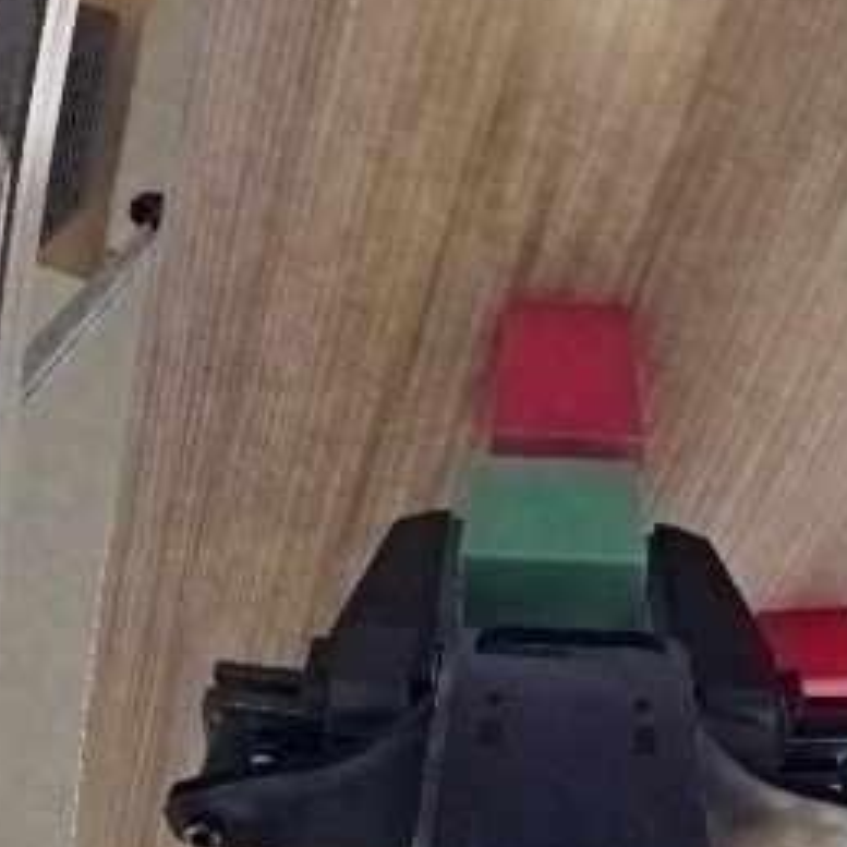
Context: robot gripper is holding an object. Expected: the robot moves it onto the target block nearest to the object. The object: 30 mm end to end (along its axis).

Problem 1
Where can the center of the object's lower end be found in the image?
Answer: [552, 524]
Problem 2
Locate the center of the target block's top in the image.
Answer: [563, 499]
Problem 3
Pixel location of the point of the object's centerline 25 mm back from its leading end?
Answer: [550, 610]
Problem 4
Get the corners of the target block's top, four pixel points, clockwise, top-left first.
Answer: [488, 429], [646, 436], [633, 564], [485, 557]
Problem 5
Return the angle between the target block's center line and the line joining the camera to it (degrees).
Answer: 33°
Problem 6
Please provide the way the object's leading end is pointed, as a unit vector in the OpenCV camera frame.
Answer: [0.07, -0.37, 0.92]
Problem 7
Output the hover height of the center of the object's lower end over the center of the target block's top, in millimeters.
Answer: 10.9 mm
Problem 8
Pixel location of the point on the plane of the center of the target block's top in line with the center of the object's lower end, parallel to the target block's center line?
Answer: [553, 491]
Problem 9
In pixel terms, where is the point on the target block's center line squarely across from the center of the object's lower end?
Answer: [562, 532]
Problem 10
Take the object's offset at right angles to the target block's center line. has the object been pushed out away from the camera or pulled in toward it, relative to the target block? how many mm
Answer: pulled in toward the camera, 1.7 mm
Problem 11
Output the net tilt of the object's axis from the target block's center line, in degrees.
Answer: 1°
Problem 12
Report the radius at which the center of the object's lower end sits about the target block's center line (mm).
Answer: 2.6 mm
